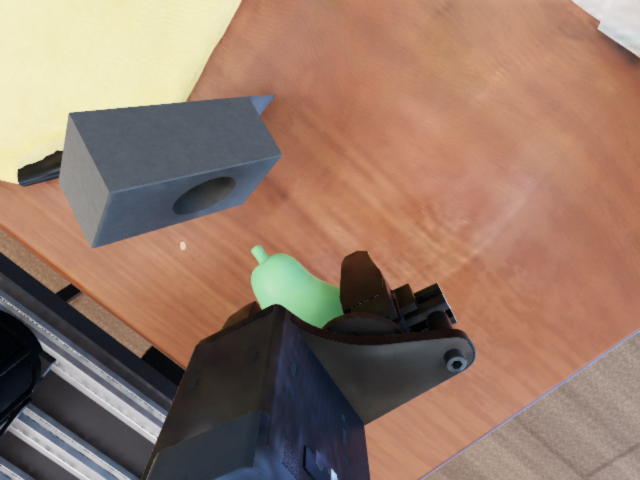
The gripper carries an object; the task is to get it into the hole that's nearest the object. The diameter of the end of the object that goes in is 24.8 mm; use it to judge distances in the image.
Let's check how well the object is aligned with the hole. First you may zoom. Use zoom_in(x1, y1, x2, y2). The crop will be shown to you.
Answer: zoom_in(80, 120, 350, 390)
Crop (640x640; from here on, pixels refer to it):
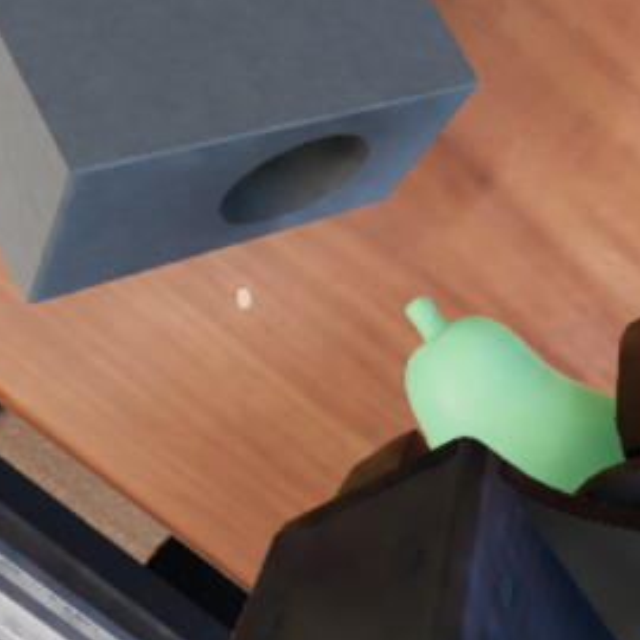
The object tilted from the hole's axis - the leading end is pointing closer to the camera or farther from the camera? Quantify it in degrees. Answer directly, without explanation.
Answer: 5° closer
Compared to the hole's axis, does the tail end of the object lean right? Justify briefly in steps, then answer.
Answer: Leading end at (414, 301)
30 mm back along its center line: (519, 449)
If it were straight, that would be at (502, 460)
The difference has a component of 20.7 px right
At about 6.19 px/mm, that's 20.7 / 6.19 = 3.3 mm
Its tail end leans asin(3.3 / 30) = 6° that way, so its leading end points left
Final answer: Yes
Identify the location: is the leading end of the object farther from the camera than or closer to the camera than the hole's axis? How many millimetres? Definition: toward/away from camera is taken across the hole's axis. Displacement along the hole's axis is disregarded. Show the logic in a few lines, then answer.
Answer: Leading end at (414, 301), hole at (296, 180)
Gap along the axis ≈ 27.3 mm
Pushed straight in, it lands at (337, 162)
Its miss has a component of 2.7 px farther from the camera
Scale that way ≈ 2.1 px/mm
Offset = 2.7 / 2.1 = 1.3 mm
Final answer: 1.3 mm farther
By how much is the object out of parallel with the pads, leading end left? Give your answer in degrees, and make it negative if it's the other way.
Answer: +9
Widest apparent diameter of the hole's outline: 166 px
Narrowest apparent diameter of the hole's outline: 58 px
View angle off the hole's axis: 70°
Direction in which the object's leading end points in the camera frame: [-0.58, -0.81, 0.03]
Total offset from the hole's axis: 7.5 mm
